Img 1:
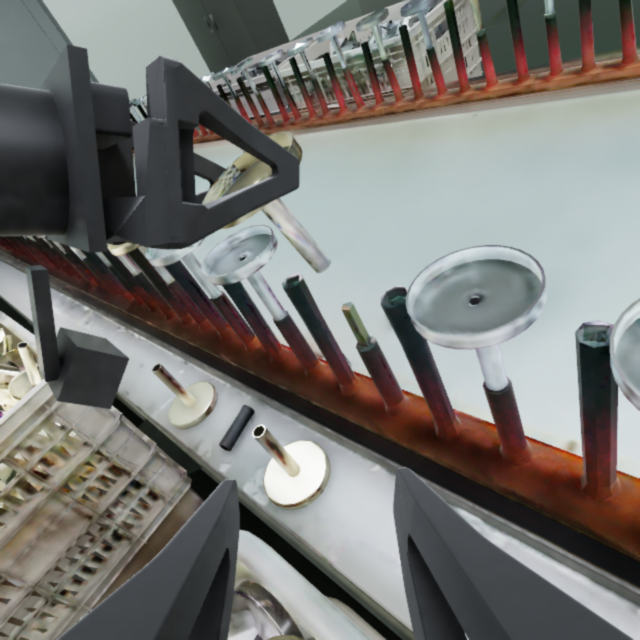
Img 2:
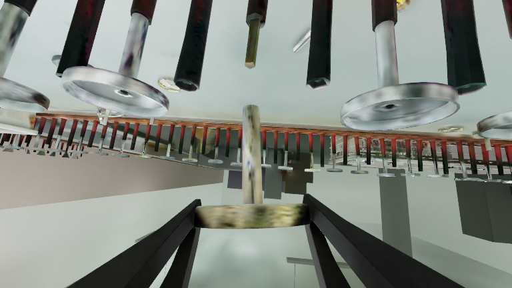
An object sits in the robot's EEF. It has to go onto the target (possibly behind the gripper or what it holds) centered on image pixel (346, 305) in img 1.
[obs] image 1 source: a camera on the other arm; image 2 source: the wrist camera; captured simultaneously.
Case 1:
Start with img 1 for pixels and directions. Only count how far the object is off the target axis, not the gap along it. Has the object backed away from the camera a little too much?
Yes
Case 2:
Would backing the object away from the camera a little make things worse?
Yes
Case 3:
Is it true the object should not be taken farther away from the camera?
Yes
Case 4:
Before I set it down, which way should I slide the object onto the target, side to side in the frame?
Right
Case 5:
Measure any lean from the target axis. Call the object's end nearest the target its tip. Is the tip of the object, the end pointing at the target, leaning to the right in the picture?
Yes
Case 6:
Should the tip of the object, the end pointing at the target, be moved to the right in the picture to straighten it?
No
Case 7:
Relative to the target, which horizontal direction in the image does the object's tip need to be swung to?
Left
